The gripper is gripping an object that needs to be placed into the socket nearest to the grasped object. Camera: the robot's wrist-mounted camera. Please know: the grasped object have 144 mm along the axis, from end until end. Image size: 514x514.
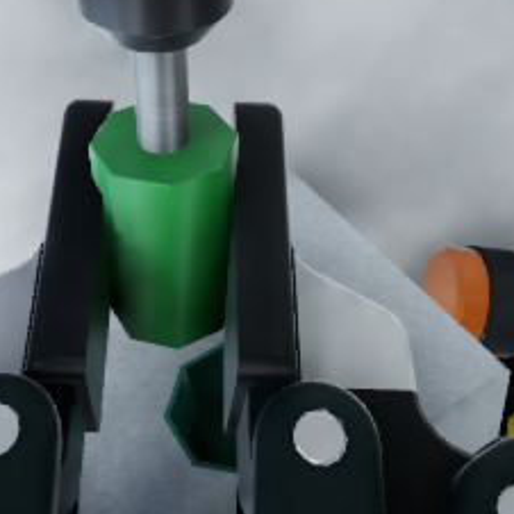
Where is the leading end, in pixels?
(172, 300)
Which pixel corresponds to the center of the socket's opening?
(242, 402)
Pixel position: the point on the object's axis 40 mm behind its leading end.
(158, 46)
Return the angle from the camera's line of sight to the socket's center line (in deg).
32.9 degrees
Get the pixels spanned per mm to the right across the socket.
6.9
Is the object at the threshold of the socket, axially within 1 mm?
no
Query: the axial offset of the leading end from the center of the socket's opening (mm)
17.3 mm
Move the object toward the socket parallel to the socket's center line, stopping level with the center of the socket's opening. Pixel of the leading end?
(192, 373)
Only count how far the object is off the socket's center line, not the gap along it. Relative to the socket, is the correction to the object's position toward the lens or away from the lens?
Toward the lens
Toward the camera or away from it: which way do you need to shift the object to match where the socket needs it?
Toward
